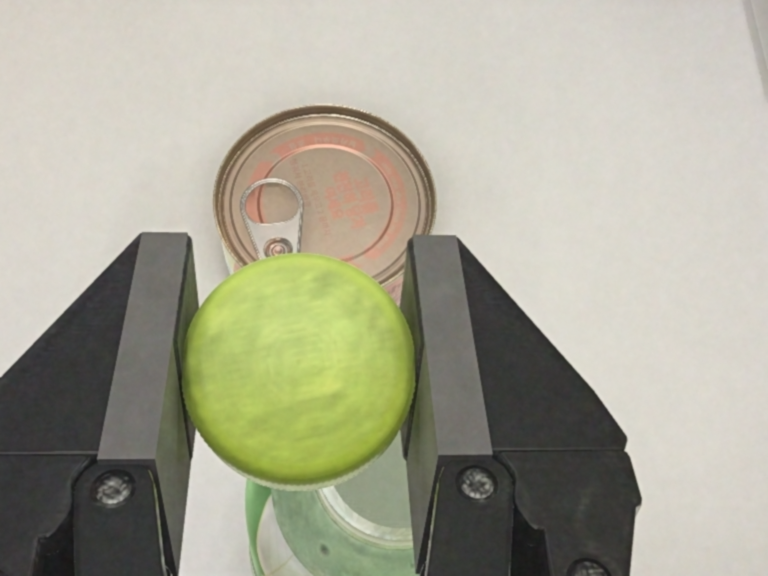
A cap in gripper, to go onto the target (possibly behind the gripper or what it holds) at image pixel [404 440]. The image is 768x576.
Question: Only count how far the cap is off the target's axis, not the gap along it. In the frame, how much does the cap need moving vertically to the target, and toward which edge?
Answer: 1.1 mm, toward the bottom edge

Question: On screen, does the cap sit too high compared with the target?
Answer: Yes

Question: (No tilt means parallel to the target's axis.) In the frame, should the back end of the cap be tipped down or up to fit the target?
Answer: up

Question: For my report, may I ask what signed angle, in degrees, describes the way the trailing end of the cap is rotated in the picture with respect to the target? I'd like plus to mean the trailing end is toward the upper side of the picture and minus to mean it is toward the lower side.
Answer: -9°

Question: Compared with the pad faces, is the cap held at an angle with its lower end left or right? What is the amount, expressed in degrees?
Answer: right, 1°

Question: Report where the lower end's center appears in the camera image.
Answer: (300,376)

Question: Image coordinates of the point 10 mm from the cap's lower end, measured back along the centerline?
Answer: (299,364)

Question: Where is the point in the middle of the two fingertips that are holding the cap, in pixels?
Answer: (301,303)

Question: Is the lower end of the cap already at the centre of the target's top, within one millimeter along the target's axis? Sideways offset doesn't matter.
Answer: no

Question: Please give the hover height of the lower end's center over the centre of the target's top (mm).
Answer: 29.2 mm

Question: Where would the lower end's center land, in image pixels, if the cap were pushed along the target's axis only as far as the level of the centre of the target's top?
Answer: (304,431)

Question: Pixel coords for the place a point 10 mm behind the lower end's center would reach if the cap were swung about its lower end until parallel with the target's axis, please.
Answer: (299,352)

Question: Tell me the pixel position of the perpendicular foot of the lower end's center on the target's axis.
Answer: (422,387)

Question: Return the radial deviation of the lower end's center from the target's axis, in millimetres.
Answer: 16.9 mm
